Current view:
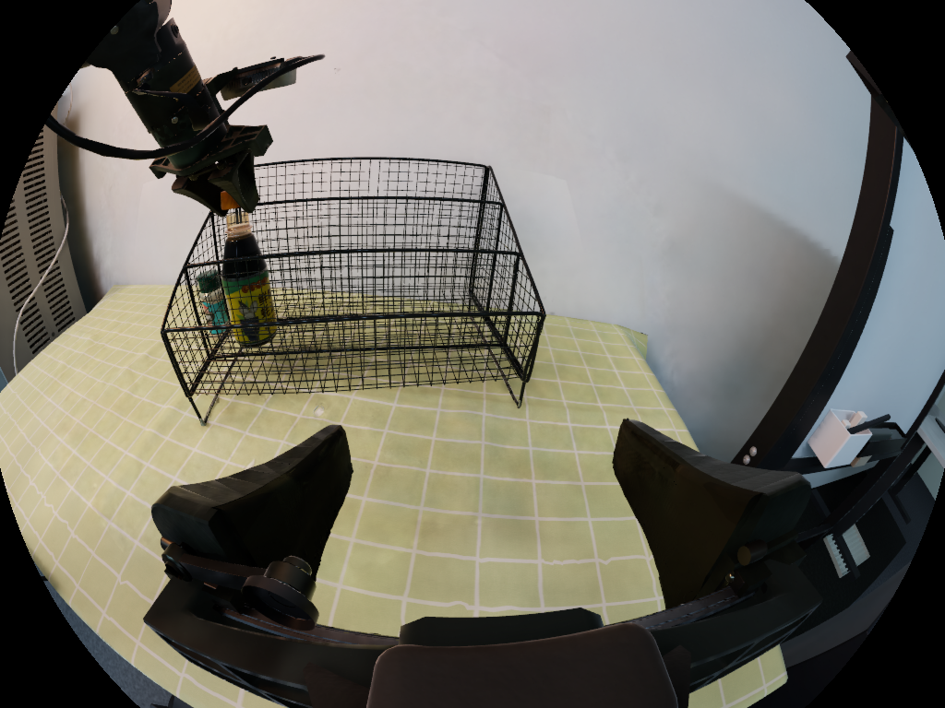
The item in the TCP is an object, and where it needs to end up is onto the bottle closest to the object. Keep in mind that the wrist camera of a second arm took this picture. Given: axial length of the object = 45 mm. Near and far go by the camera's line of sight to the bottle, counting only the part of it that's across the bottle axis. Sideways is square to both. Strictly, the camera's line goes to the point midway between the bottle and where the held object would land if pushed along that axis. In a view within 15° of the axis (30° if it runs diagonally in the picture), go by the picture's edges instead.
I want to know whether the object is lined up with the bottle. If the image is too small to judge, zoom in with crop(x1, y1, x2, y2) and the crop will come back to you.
crop(190, 170, 290, 270)
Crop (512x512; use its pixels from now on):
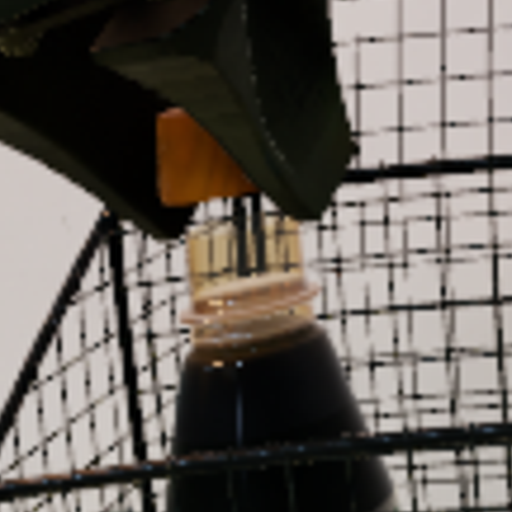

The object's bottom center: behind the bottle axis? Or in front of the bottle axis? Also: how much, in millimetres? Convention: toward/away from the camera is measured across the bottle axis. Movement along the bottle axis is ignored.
Unclear from this view: probably between 10.0 mm in front and 16.0 mm behind. A closer look or another angle would help.

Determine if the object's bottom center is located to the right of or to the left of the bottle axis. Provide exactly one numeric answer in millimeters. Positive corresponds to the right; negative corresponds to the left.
-1.2
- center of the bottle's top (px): [248, 287]
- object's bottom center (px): [233, 186]
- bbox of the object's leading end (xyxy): [160, 169, 306, 205]
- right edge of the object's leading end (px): [306, 172]
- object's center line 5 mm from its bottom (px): [231, 163]
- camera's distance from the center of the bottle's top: 38.9 cm
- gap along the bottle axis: 22.0 mm
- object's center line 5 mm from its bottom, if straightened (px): [231, 163]
